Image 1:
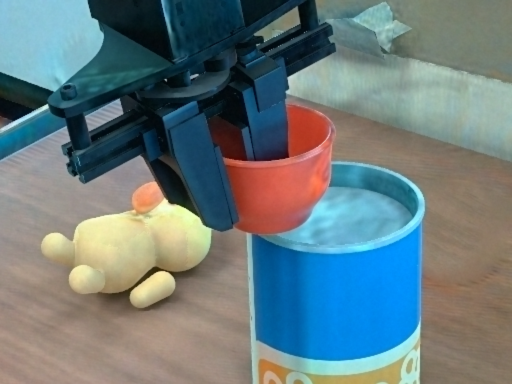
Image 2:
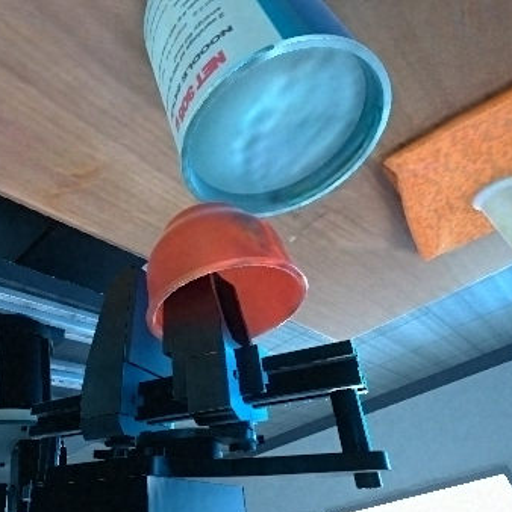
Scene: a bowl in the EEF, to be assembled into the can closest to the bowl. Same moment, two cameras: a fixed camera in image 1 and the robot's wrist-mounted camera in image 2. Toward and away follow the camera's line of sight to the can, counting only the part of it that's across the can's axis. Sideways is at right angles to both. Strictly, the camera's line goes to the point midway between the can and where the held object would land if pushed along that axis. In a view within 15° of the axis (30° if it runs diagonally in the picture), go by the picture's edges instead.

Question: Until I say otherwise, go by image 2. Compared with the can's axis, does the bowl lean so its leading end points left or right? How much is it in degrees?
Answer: 0.8 degrees right

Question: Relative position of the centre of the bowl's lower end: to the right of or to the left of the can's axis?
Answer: left

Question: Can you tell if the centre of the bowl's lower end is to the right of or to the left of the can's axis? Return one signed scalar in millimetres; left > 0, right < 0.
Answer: 32.5

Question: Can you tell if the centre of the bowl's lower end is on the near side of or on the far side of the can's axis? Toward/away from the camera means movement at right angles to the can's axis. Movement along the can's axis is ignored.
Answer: far side

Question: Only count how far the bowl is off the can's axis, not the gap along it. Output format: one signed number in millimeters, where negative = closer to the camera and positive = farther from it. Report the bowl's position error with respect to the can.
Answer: 11.5

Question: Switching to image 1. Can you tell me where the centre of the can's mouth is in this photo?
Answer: (333, 202)

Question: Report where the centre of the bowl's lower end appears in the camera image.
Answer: (268, 217)

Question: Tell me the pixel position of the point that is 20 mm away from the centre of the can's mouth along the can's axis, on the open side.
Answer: (332, 151)

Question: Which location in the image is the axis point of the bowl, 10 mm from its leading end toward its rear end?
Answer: (267, 190)

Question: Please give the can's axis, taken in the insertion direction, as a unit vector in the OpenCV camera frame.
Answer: [0.03, 0.88, 0.47]

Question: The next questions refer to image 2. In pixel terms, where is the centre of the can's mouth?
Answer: (284, 145)

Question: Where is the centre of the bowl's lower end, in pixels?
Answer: (204, 229)

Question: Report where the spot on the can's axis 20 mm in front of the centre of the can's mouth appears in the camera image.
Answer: (308, 191)

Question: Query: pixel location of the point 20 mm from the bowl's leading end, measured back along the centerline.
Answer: (218, 278)

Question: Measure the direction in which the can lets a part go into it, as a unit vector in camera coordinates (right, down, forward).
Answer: [-0.18, -0.80, 0.57]

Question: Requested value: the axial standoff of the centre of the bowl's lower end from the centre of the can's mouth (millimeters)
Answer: 9.0

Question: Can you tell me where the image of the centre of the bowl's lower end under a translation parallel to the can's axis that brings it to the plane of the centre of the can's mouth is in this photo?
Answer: (198, 210)

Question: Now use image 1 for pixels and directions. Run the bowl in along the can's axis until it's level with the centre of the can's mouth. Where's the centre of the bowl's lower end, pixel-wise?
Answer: (269, 240)

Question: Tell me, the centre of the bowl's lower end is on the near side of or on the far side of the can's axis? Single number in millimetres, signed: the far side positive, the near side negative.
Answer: -26.2

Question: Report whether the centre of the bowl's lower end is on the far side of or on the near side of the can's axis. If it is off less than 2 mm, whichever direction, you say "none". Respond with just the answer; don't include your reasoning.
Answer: near side
